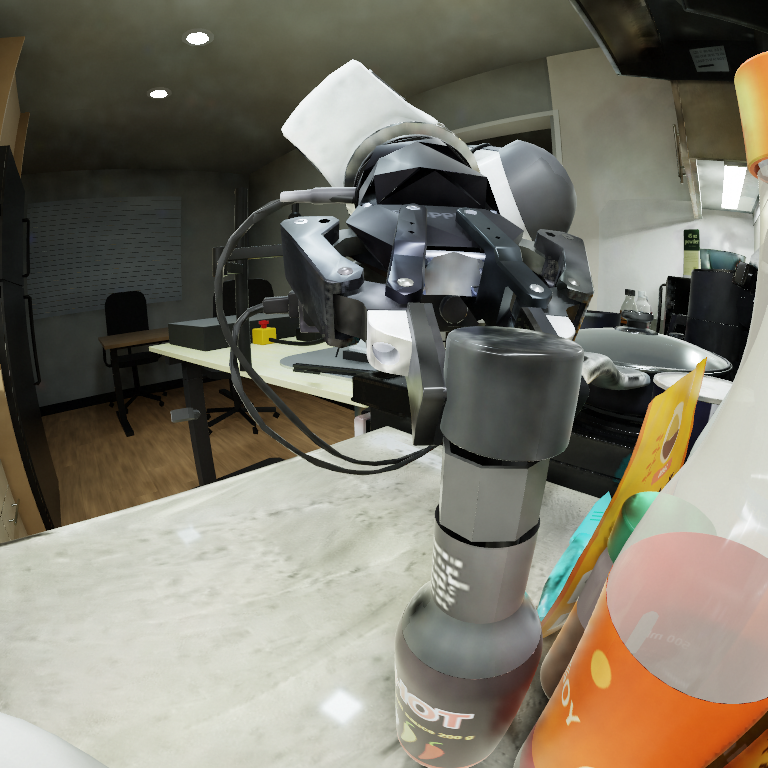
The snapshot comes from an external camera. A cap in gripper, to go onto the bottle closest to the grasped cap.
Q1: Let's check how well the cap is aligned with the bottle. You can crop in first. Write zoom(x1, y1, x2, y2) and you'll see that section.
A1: zoom(410, 320, 620, 530)
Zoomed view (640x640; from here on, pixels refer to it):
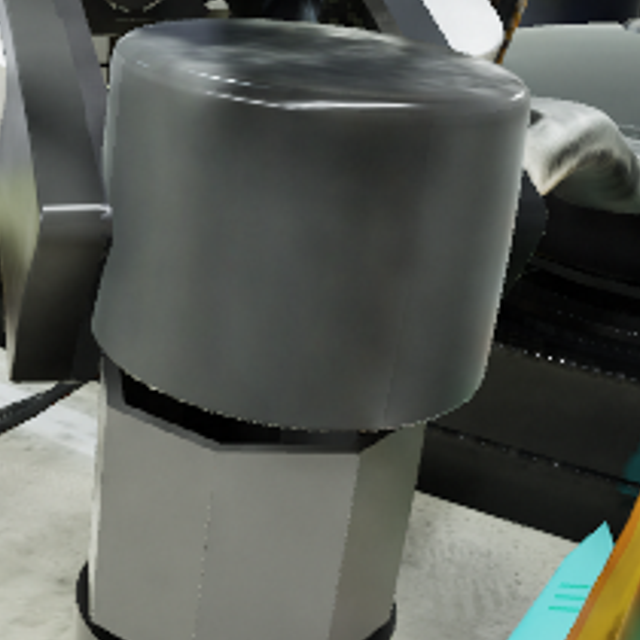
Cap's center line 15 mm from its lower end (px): (311, 167)

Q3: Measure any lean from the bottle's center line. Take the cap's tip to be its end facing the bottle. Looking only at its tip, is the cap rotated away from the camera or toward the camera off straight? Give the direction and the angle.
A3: Away from the camera, 3°
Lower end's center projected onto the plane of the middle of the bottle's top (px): (283, 376)
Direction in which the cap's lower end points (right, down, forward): [-0.03, 0.95, 0.31]

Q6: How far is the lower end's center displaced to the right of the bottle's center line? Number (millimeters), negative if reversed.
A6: 1.9

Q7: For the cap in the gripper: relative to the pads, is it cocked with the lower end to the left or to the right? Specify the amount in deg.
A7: 1° left
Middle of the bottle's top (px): (260, 381)

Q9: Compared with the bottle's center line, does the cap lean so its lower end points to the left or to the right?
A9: Left

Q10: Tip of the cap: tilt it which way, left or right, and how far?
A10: 3° to the right
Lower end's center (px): (287, 339)
